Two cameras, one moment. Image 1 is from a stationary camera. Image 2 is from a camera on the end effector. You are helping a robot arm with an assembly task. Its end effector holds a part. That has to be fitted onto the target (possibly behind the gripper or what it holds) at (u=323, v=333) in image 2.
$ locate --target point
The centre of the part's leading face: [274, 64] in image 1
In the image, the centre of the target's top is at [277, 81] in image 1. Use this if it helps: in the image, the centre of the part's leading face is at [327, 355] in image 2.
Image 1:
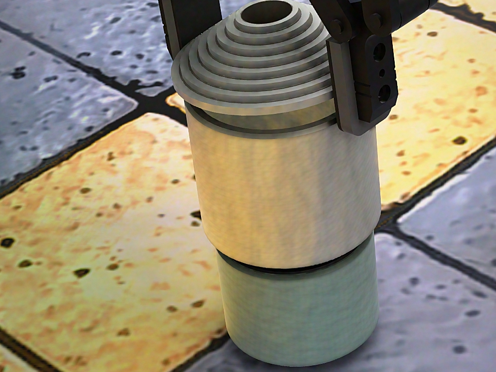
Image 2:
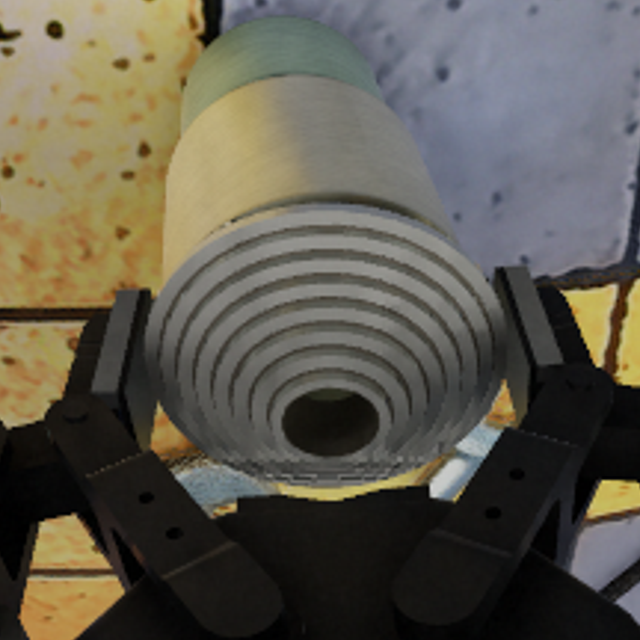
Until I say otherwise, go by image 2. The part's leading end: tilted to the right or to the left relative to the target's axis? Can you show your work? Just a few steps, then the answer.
Leading end at [327, 355]
20 mm back along its center line: [330, 420]
If it were straight, that would be at [340, 421]
The difference has a component of 9.6 px to the left
At about 5.23 px/mm, that's 9.6 / 5.23 = 1.8 mm
Its rear end leans asin(1.8 / 20) = 5° that way, so its leading end points to the right
Final answer: right

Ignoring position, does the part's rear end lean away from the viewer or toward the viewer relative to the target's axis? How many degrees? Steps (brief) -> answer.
If it were straight, the part would be seen about 41° from end-on
It's seen about 39° from end-on
Its rear end leans 41 - 39 = 2° toward the viewer, so its leading end points away from the viewer
Final answer: toward, 2 deg

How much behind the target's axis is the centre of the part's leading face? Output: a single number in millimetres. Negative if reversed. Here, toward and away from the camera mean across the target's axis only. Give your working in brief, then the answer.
Image 2: leading end at [327, 355], target at [323, 333]
Image 1: leading end at [274, 64], target at [277, 81]
Let g be the gap along the axis, d the offset away from image 2's camera, and s the offset to the right in image 2
s ≈ -0.2 mm
In image 2 it looks 4.8 mm out along the axis: 0.64 g + 0.77 d = 4.8
In image 1 it looks 6.3 mm out along the axis: 0.84 g - 0.41 d - 0.35 s = 6.3
Solving: g = 7.4 mm, d = 0.0 mm
Final answer: 0.0
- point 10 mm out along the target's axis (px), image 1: [274, 58]
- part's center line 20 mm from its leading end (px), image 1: [266, 14]
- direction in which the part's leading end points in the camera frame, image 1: [0.15, 0.84, 0.52]
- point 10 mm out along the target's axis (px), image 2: [329, 363]
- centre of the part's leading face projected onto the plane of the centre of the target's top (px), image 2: [322, 333]
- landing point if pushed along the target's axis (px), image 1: [276, 81]

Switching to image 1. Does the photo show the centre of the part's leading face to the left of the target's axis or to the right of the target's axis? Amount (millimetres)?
left, 0.2 mm

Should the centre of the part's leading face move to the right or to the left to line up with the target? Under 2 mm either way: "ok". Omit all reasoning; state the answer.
ok
